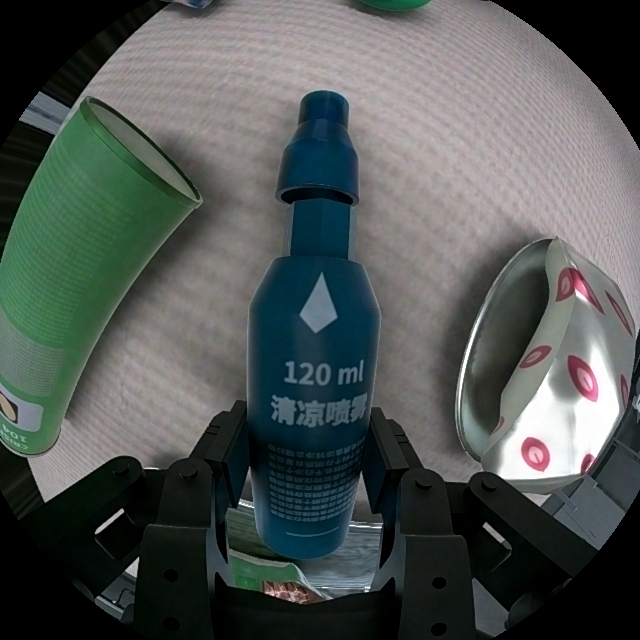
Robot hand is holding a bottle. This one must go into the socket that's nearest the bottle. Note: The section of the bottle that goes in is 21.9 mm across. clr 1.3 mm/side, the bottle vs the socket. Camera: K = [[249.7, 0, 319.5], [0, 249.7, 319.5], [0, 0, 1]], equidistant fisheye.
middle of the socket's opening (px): [316, 199]
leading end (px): [321, 211]
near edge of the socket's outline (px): [317, 187]
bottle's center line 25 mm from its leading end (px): [316, 286]
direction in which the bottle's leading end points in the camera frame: [0.07, -0.99, -0.08]
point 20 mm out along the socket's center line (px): [312, 256]
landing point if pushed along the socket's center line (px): [322, 197]
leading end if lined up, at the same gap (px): [315, 213]
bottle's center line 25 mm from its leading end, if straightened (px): [316, 286]
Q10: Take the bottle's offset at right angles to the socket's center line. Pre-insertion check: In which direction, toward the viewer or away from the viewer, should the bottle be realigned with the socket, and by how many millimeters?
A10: Away from the viewer, 2.5 mm
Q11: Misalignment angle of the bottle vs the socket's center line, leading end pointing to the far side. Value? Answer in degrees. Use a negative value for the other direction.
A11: 6
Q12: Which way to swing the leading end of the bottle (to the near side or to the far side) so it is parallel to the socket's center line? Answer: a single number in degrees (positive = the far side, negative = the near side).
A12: -6
